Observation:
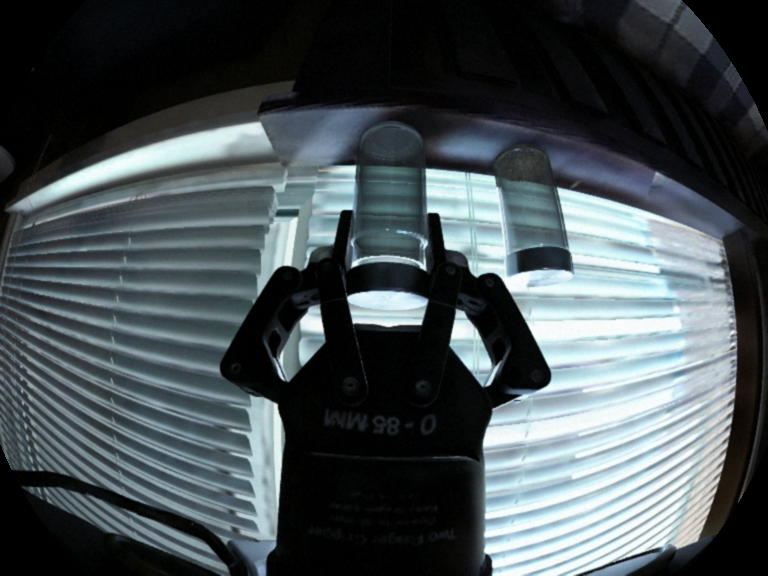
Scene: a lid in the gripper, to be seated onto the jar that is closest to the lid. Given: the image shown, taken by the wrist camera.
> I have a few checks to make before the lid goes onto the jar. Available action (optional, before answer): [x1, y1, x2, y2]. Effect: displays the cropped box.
[320, 200, 460, 340]
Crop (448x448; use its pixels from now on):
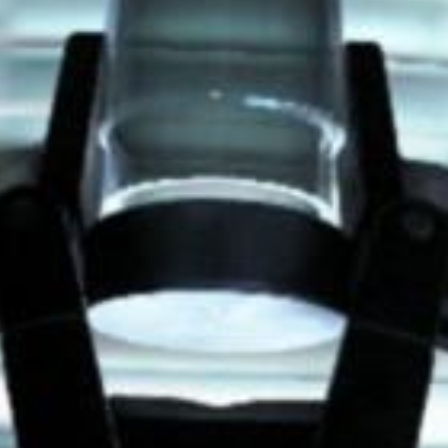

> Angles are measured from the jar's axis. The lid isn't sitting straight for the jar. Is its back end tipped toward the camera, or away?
Toward

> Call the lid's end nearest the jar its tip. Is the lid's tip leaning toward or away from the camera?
It's leaning away from the camera.

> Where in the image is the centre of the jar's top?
(217, 214)

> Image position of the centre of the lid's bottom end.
(218, 245)

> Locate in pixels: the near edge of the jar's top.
(218, 177)

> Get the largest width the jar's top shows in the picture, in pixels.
230

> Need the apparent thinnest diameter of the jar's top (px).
66

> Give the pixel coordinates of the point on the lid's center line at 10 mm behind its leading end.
(216, 303)

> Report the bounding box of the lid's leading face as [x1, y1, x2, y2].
[84, 197, 352, 282]

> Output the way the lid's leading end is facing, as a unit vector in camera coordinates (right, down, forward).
[0.04, -0.96, 0.27]

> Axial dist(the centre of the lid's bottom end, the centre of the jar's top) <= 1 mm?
no

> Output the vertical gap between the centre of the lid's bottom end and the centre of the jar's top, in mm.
5

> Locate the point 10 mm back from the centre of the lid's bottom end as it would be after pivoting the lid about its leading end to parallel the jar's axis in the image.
(216, 304)

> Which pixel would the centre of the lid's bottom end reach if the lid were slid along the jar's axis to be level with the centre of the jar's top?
(219, 216)

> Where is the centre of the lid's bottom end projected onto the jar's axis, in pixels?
(216, 244)
